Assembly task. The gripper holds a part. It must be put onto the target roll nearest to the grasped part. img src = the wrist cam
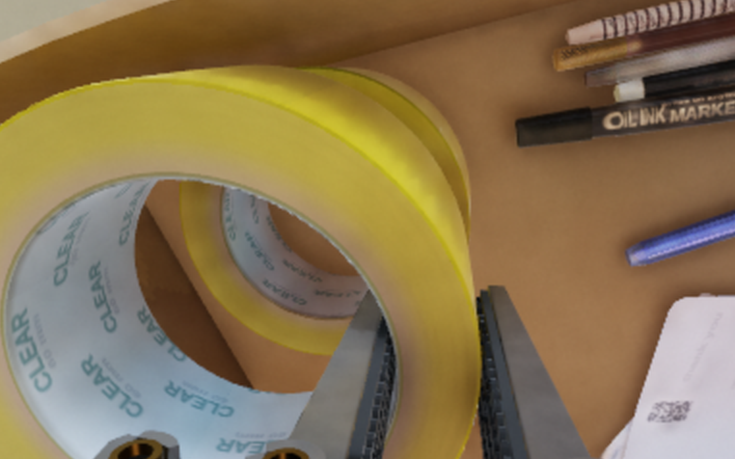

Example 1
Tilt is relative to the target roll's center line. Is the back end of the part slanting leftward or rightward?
It slants rightward.
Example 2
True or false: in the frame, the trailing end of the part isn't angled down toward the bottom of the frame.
False
